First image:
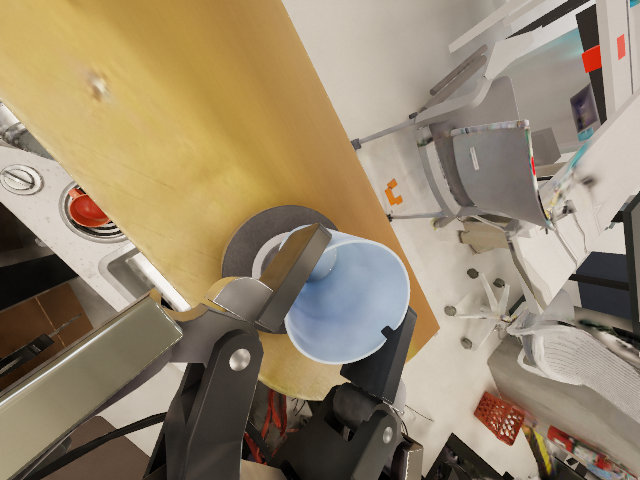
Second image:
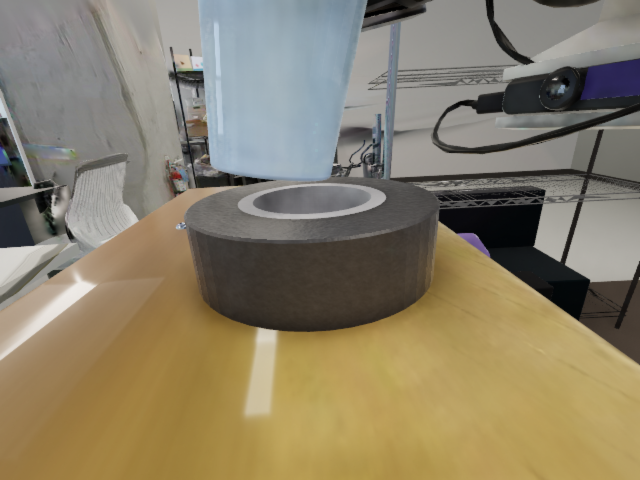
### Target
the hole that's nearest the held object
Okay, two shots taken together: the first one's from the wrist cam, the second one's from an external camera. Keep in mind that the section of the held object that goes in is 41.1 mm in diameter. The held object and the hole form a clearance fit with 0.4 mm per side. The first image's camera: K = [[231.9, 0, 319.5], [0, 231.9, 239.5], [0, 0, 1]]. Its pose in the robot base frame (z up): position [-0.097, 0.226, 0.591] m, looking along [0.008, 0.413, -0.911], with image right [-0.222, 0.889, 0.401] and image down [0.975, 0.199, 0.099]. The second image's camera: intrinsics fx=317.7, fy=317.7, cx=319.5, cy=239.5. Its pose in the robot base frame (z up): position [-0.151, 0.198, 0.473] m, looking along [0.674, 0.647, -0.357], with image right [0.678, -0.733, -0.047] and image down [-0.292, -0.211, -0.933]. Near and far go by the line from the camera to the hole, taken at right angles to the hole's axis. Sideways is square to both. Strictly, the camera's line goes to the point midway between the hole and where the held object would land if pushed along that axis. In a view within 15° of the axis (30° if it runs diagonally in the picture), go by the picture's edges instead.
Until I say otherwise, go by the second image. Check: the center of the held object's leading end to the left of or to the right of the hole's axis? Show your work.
Leading end at [272, 171], hole at [312, 197]
Gap along the axis ≈ 10.8 mm
Pushed straight in, it lands at [275, 204]
Its miss has a component of 36.8 px left
Scale that way ≈ 2.88 px/mm
Offset = 36.8 / 2.88 = 12.8 mm
Answer: left

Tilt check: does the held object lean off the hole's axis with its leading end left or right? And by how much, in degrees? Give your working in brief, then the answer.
Leading end at [272, 171]
30 mm back along its center line: [278, 69]
If it were straight, that would be at [262, 67]
The difference has a component of 16.7 px right
At about 3.43 px/mm, that's 16.7 / 3.43 = 4.9 mm
Its rear end leans asin(4.9 / 30) = 9° that way, so its leading end points left
Answer: left, 9 deg

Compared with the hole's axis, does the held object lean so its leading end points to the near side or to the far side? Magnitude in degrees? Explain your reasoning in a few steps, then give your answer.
If it were straight, the held object would be seen about 82° from end-on
It's seen about 83° from end-on
Its rear end leans 83 - 82 = 1° to the far side, so its leading end points to the near side
Answer: near side, 1 deg

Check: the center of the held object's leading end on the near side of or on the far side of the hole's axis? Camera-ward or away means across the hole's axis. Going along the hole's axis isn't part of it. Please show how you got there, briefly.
The second image: leading end at [272, 171], hole at [312, 197]
The first image: leading end at [308, 254], hole at [292, 271]
Let g be the gap along the axis, d the offset away from the second image's camera, and s the offset to the right in the second image
s ≈ -12.8 mm
In the second image it looks 9.0 mm out along the axis: 0.97 g + 0.23 d + 0.01 s = 9.0
In the first image it looks 1.7 mm out along the axis: 0.37 g + 0.9 d - 0.25 s = 1.7
Solving: g = 10.9 mm, d = -6.1 mm
Answer: near side
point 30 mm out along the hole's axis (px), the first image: [308, 283]
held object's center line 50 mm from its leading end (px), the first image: [337, 287]
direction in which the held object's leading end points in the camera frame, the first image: [-0.29, -0.22, 0.93]
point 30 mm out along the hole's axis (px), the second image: [306, 106]
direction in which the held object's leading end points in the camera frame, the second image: [-0.11, 0.94, 0.31]
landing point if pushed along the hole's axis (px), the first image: [302, 252]
